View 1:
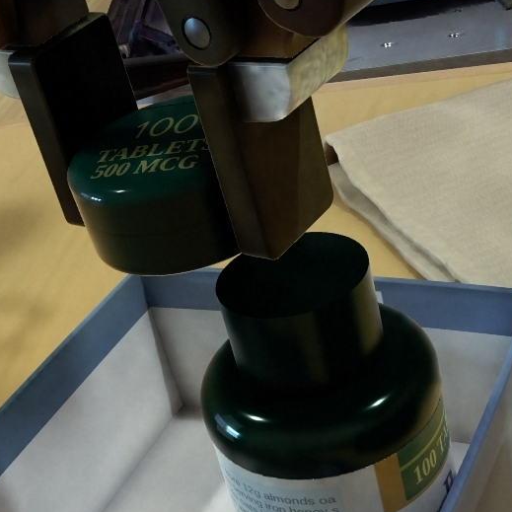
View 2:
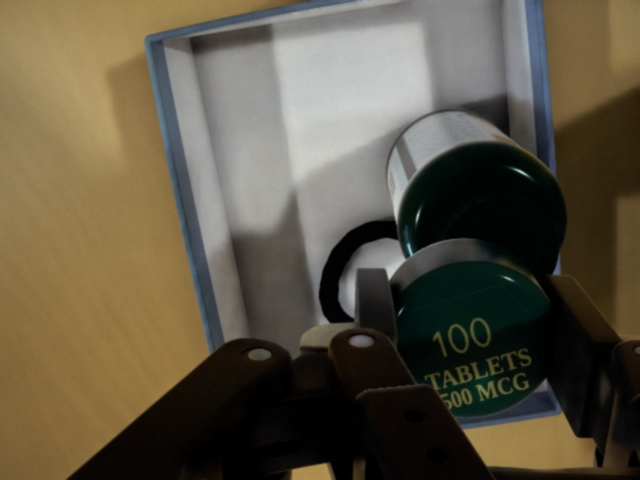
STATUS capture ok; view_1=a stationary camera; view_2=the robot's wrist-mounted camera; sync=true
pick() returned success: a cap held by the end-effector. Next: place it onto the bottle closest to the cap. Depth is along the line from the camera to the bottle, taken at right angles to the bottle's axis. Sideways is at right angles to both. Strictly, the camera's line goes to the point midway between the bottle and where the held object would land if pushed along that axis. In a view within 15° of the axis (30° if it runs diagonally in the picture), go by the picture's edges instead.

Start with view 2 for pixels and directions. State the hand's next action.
Shift the cap 15 mm right and 3 mm to the near side. Then push it straight on.
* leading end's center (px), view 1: [193, 219]
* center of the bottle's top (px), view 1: [291, 272]
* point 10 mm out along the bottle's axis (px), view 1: [280, 229]
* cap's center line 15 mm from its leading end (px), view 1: [171, 150]
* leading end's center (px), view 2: [459, 312]
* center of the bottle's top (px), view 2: [499, 254]
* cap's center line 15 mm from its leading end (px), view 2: [468, 340]
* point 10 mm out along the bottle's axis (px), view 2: [507, 267]
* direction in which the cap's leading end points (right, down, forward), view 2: [0.05, -0.34, 0.94]
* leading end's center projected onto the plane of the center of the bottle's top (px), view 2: [450, 287]
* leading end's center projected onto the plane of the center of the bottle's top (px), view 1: [214, 289]
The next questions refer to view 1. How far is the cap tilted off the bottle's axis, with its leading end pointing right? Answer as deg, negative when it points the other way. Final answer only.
1
